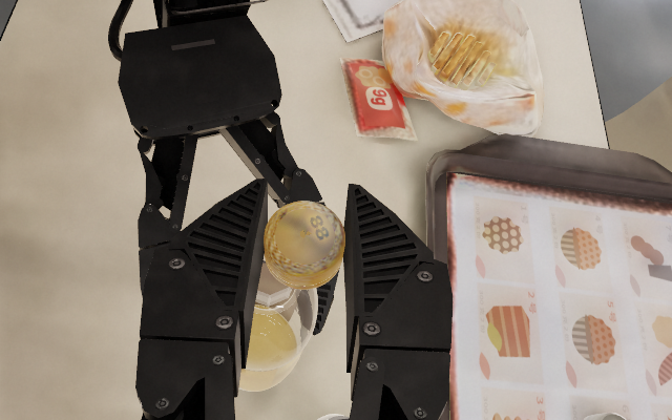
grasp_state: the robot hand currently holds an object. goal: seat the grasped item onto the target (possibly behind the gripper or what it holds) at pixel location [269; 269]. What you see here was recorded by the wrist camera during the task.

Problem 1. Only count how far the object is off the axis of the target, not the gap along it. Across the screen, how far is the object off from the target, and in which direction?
12 mm to the right
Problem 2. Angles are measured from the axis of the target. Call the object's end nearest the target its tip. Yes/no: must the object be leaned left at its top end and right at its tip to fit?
no
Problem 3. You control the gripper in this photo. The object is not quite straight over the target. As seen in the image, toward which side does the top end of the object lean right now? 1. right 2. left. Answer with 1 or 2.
2
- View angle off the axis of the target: 19°
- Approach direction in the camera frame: [-0.17, 0.43, 0.89]
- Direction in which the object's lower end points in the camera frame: [-0.08, 0.43, 0.90]
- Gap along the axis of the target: 24 mm
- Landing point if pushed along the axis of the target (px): [297, 271]
